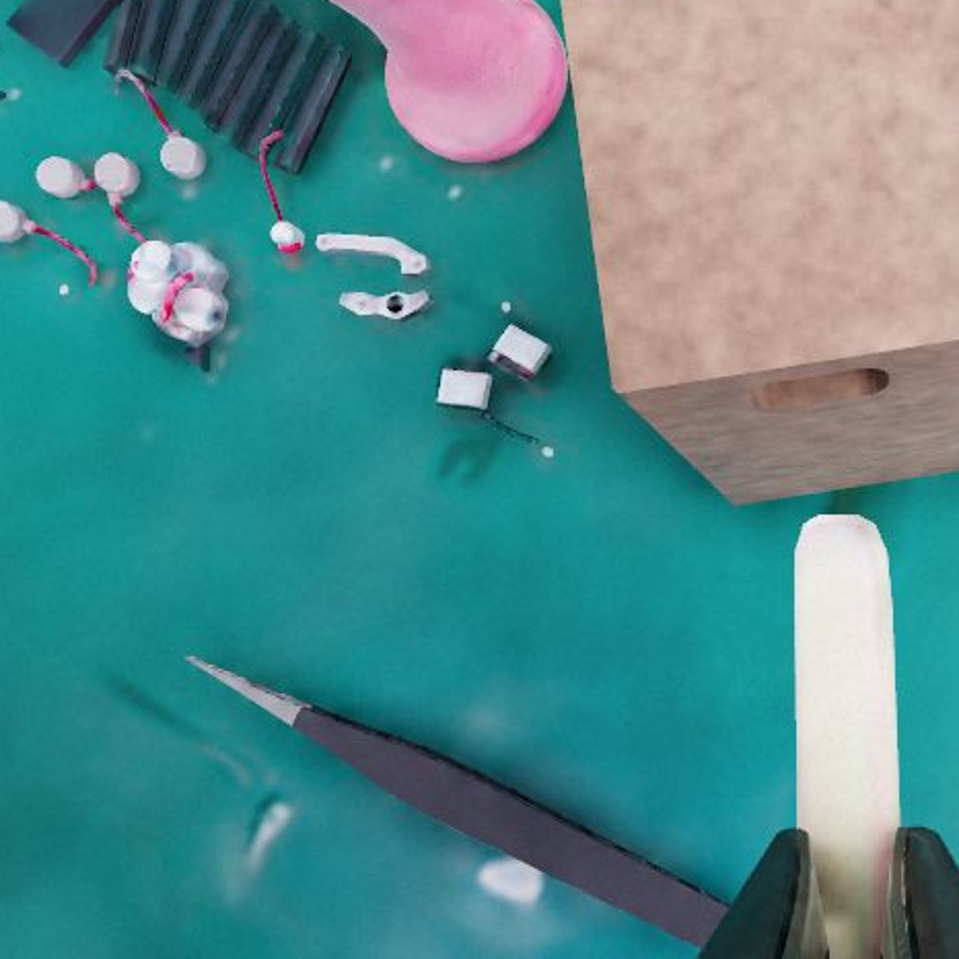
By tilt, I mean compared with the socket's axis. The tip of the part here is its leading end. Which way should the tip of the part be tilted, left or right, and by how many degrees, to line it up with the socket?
Left, 8 degrees
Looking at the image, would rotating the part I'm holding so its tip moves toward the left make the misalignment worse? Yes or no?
No
